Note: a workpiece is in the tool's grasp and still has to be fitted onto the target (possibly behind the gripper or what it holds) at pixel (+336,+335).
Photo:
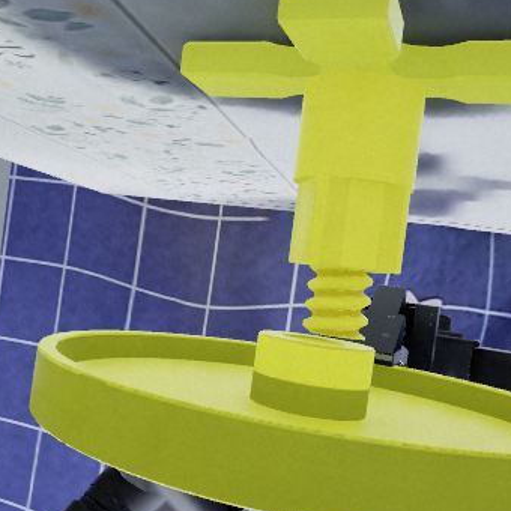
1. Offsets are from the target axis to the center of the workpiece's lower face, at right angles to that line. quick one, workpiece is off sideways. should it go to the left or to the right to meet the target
to the right

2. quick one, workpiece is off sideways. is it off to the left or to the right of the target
to the left

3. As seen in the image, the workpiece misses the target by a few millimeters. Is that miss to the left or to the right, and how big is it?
To the left, 6.6 mm
